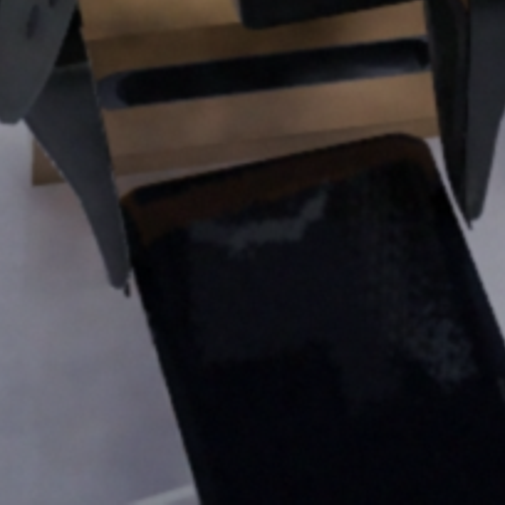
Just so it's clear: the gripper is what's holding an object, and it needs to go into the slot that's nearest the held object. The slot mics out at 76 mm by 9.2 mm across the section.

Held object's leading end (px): (267,166)
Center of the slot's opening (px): (275,71)
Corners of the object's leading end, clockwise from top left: (121,185), (406,125), (409,148), (125,207)
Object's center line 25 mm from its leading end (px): (287,227)
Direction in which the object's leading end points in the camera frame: [-0.15, -0.53, 0.83]
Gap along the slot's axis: 17 mm
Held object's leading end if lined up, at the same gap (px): (290,109)
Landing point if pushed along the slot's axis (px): (253,128)
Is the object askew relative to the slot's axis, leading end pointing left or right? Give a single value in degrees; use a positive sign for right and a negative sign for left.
1
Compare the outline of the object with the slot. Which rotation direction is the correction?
Clockwise
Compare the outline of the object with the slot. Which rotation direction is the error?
Counterclockwise
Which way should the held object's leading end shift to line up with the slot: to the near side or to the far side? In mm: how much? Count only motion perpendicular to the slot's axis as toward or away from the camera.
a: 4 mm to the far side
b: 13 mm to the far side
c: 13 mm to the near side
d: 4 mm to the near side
c
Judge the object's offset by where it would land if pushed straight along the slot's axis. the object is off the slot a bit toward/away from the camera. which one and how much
away, 13 mm
